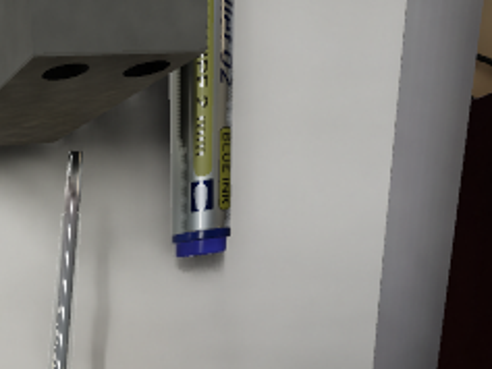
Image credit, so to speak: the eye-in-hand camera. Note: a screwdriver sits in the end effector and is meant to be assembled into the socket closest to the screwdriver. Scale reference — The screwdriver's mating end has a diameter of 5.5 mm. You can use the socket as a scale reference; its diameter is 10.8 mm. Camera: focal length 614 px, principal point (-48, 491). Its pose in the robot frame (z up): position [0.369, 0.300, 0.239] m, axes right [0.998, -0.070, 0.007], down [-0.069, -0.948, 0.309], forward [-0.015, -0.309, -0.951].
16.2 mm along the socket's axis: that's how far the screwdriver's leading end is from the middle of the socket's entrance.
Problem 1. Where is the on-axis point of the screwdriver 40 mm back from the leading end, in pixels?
(63, 324)

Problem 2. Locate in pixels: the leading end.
(76, 151)

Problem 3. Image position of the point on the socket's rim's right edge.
(89, 67)

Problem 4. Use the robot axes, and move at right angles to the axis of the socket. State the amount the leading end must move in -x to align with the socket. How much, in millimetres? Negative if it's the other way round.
2.0

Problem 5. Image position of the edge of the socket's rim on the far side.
(65, 79)

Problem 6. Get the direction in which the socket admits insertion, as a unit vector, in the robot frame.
[-0.04, 1.00, 0.00]

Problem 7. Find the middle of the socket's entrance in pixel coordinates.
(65, 72)

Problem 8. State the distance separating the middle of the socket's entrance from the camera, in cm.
17.2 cm

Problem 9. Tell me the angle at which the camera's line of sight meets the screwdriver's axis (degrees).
77 deg

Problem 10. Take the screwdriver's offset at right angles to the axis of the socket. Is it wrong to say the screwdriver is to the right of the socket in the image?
No

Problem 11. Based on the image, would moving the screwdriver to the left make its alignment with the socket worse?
No

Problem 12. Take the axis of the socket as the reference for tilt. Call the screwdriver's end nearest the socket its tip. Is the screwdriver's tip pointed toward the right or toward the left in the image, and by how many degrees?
Toward the right, 8°

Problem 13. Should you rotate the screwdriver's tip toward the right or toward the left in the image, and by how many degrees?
Toward the left, 8°

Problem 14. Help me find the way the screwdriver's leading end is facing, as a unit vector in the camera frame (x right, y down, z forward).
[0.03, -0.96, -0.27]

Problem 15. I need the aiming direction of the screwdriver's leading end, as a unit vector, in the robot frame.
[0.10, 0.99, -0.04]

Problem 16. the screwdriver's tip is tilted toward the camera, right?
no

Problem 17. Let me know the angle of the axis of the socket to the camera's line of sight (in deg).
75 deg

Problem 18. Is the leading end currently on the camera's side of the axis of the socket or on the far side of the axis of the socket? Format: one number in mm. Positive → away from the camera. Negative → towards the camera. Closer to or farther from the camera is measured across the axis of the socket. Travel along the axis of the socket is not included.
2.2

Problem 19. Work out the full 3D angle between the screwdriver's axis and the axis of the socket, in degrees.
9 deg

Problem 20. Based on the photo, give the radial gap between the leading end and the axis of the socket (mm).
2.7 mm
